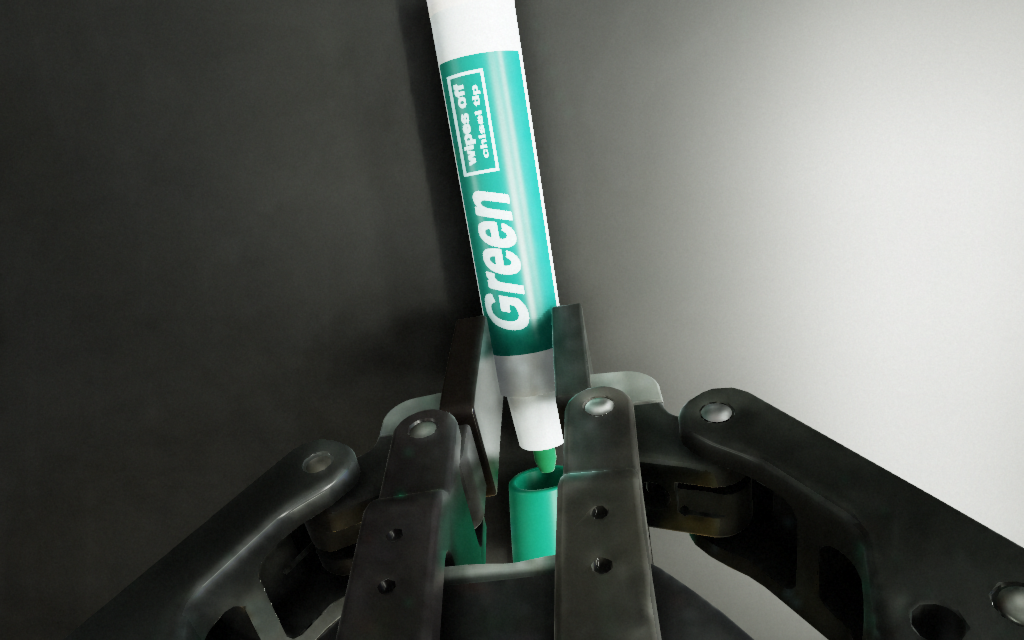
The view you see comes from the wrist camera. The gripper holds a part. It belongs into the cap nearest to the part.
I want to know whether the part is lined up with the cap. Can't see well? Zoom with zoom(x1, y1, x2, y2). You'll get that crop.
zoom(450, 290, 710, 550)
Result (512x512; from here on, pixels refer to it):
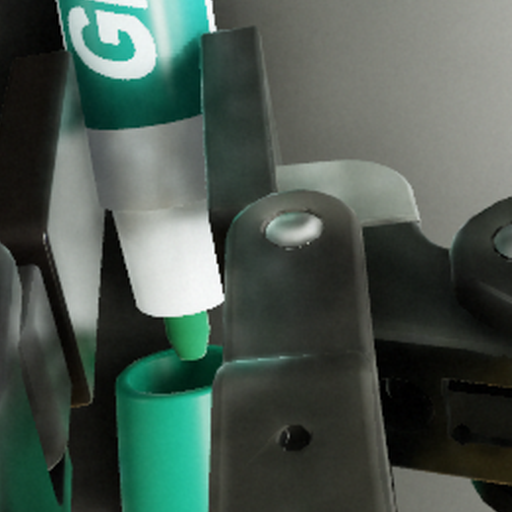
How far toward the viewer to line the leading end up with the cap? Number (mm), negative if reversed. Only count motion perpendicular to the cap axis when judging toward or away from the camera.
-1.7
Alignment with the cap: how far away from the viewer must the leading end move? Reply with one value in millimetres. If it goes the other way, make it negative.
1.7
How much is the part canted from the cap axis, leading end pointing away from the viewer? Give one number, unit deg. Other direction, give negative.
-1
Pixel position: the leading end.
(192, 356)
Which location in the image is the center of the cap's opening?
(180, 371)
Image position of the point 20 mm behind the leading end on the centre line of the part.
(166, 197)
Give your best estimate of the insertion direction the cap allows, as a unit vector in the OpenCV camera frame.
[0.16, 0.97, 0.17]
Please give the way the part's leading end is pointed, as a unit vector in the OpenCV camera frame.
[0.16, 0.97, 0.16]
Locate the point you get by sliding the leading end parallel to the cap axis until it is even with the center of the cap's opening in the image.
(195, 374)
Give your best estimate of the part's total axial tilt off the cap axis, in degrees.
1
